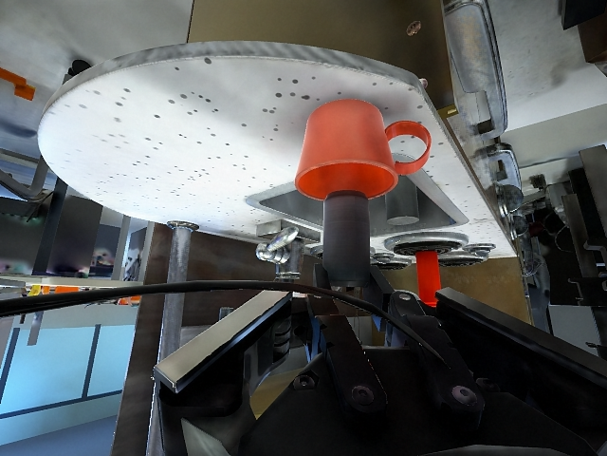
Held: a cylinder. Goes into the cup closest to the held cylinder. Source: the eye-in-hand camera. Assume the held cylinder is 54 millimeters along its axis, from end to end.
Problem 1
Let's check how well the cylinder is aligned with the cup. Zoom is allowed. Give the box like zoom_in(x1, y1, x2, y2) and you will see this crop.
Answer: zoom_in(250, 130, 470, 350)
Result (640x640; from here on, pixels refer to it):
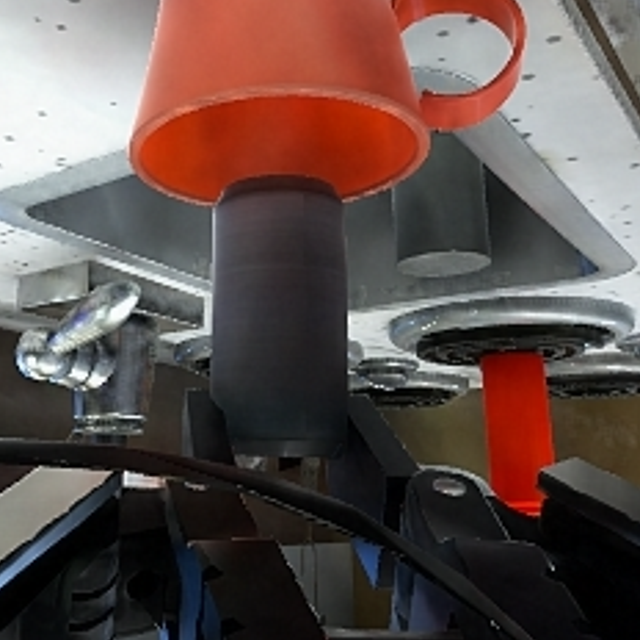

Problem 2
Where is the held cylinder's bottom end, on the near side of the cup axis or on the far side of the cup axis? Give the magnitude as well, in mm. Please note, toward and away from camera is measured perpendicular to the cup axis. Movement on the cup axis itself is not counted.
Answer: Far side, 11.4 mm

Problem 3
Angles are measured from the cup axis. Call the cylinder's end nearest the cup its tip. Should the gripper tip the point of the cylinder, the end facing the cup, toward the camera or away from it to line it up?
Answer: Away from it

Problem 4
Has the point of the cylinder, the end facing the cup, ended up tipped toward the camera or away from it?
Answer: Toward the camera

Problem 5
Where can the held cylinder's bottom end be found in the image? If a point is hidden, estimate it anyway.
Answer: (278, 192)

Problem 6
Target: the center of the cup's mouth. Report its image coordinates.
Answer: (275, 161)

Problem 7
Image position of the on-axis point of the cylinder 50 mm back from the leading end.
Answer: (279, 435)

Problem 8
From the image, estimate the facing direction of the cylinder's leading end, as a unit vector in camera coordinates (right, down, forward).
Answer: [0.03, -0.98, 0.20]

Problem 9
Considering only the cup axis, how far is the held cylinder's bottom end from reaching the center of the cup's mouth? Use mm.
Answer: 2.2 mm

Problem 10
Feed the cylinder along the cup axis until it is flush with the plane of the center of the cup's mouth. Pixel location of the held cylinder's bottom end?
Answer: (278, 183)
